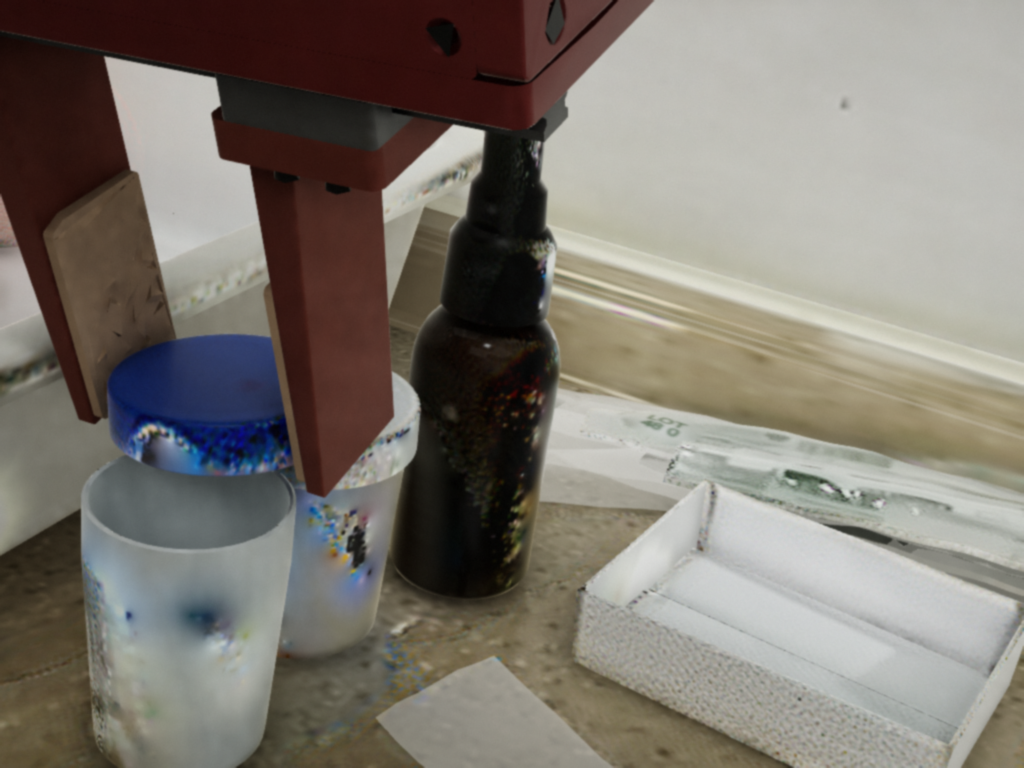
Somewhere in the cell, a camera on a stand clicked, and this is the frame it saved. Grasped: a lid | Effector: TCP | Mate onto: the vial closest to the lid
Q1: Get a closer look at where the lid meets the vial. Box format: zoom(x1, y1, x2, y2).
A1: zoom(50, 300, 480, 730)
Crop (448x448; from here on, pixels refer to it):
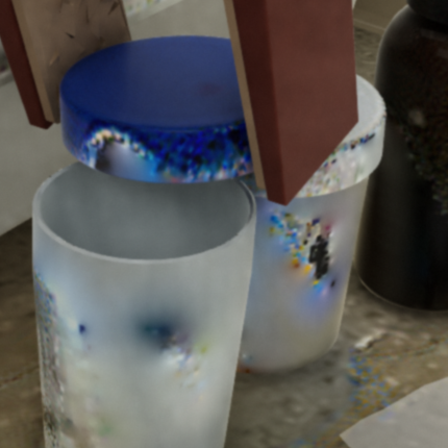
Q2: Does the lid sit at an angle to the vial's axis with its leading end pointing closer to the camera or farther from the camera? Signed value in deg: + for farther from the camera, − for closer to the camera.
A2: -2
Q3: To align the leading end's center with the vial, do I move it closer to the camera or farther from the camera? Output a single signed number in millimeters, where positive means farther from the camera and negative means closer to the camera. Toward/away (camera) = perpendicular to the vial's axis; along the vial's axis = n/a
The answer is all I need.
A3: -8
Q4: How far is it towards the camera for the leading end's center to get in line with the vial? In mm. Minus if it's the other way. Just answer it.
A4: +8
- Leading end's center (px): x=184, y=129
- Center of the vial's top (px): x=146, y=202
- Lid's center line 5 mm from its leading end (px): x=184, y=102
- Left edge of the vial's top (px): x=31, y=198
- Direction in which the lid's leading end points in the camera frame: [-0.06, 0.91, 0.40]
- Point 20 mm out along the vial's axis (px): x=151, y=94
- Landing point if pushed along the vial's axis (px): x=181, y=180
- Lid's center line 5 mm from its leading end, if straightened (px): x=186, y=103
